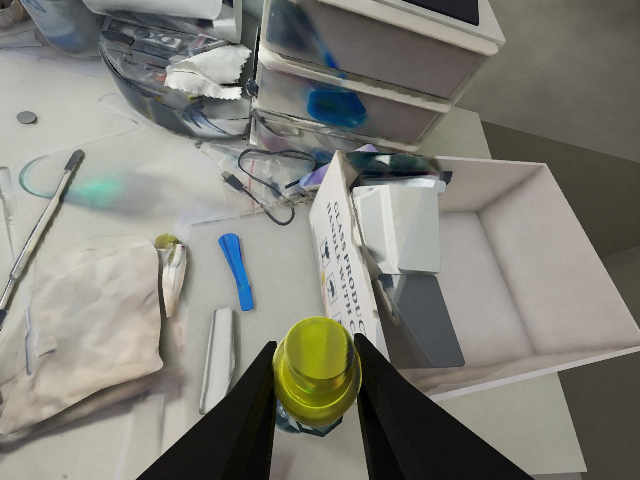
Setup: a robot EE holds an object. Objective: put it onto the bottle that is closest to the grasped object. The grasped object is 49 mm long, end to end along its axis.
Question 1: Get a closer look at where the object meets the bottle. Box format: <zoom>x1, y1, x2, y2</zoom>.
<zoom>190, 220, 450, 480</zoom>
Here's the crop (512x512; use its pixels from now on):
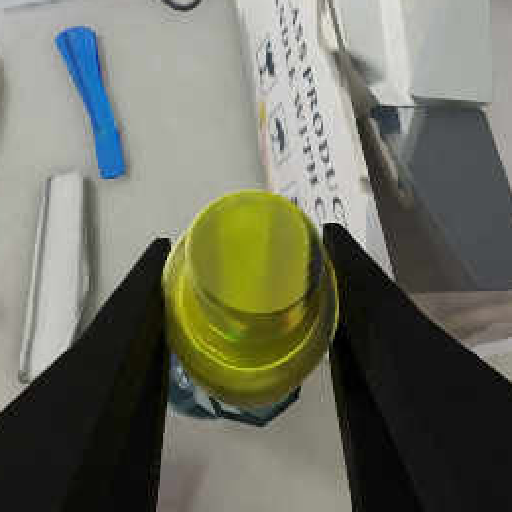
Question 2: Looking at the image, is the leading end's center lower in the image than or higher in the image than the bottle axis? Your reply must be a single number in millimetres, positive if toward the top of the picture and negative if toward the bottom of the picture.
7.5
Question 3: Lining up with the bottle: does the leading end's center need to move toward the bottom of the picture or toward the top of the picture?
down
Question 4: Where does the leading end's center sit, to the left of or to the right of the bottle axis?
left
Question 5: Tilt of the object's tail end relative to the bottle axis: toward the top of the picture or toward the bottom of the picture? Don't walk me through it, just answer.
up
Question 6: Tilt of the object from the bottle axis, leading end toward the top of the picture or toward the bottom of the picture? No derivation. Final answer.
down
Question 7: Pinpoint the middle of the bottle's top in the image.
(253, 359)
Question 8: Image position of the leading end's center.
(246, 318)
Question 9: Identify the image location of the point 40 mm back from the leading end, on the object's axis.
(252, 268)
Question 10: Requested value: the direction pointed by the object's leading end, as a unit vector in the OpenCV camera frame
[-0.03, 0.56, 0.83]
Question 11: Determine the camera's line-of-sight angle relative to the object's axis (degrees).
8.7 degrees
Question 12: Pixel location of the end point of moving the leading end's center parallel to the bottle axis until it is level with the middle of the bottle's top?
(233, 318)
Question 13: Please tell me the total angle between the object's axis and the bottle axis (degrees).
16.0 degrees
